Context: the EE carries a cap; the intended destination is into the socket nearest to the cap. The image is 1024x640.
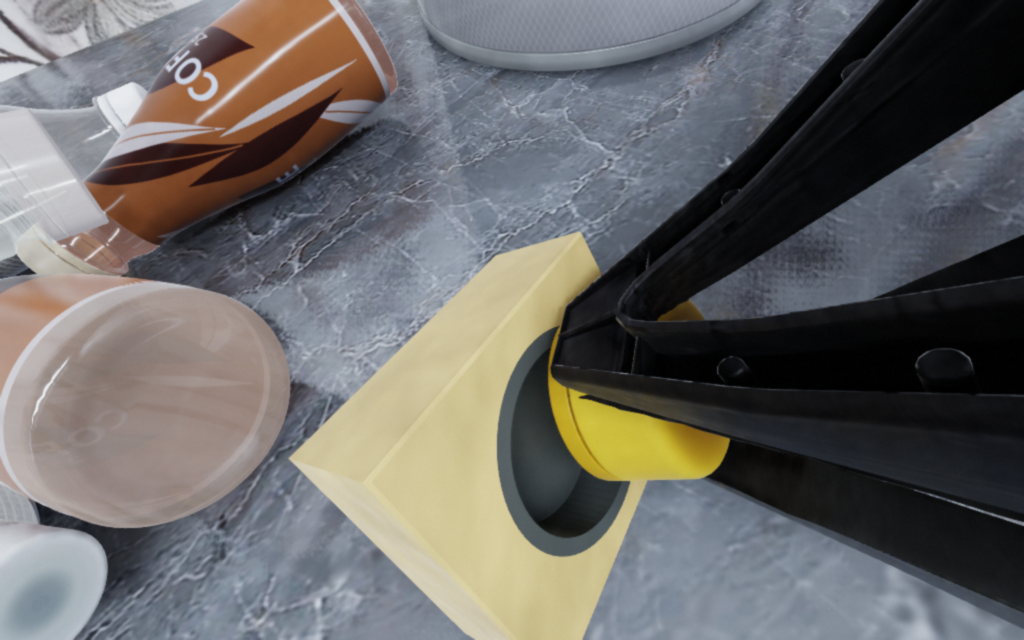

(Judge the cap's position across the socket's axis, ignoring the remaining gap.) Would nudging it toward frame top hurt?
Yes

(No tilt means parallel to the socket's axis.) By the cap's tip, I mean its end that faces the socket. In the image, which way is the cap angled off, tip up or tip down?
Tip down

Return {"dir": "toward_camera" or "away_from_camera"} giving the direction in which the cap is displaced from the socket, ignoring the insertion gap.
{"dir": "away_from_camera"}

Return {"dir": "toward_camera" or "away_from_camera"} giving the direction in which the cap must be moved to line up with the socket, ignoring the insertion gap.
{"dir": "toward_camera"}
